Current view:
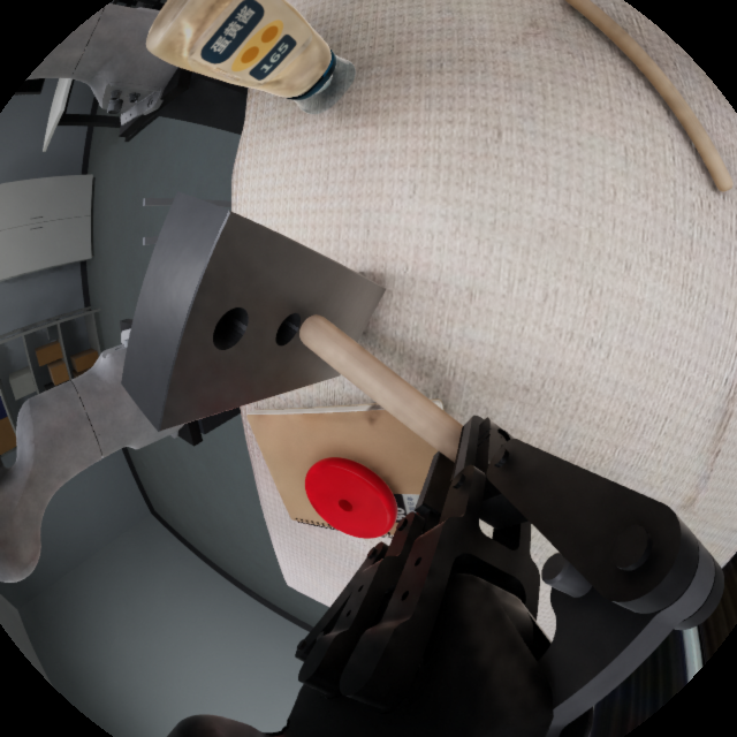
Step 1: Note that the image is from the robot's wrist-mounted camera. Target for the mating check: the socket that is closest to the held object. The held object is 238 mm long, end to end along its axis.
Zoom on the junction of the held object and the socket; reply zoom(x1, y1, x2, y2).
zoom(230, 280, 380, 430)
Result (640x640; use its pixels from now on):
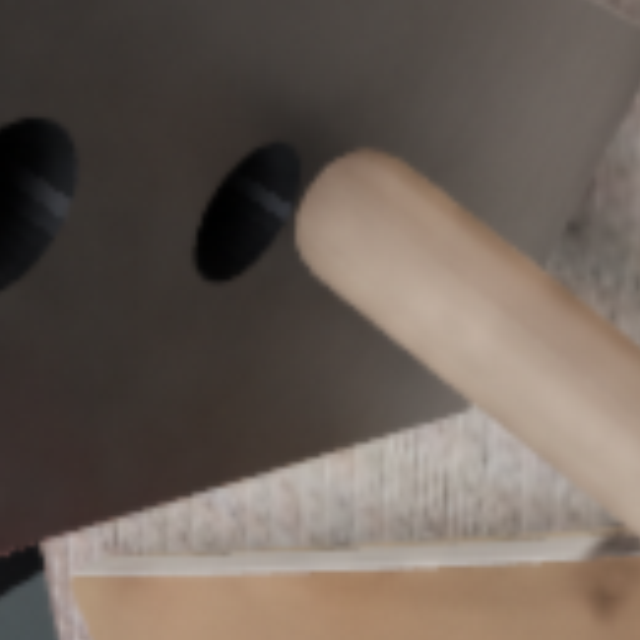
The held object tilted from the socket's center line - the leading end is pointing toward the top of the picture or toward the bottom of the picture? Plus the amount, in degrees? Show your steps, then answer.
Leading end at [325, 190]
30 mm back along its center line: [547, 359]
If it were straight, that would be at [558, 335]
The difference has a component of 26.3 px toward the bottom of the picture
At about 10.08 px/mm, that's 26.3 / 10.08 = 2.6 mm
Its rear end leans asin(2.6 / 30) = 5° that way, so its leading end points toward the top of the picture
Answer: Up, 5°
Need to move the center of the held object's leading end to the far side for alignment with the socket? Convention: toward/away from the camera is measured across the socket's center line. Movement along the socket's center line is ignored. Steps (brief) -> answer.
Leading end at [325, 190], socket at [248, 213]
Gap along the axis ≈ 3.1 mm
Pushed straight in, it lands at [303, 177]
Its miss has a component of 27.1 px to the far side
Scale that way ≈ 4.54 px/mm
Offset = 27.1 / 4.54 = 6.0 mm
Answer: No
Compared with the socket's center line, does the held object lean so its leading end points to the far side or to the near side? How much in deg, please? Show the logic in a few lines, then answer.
If it were straight, the held object would be seen about 63° from end-on
It's seen about 68° from end-on
Its rear end leans 68 - 63 = 5° to the far side, so its leading end points to the near side
Answer: Near side, 5°
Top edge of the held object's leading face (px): [361, 143]
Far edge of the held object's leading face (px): [342, 202]
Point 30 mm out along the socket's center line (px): [483, 364]
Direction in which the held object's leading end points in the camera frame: [-0.79, -0.60, 0.14]
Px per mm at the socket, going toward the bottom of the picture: 9.8
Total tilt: 7°
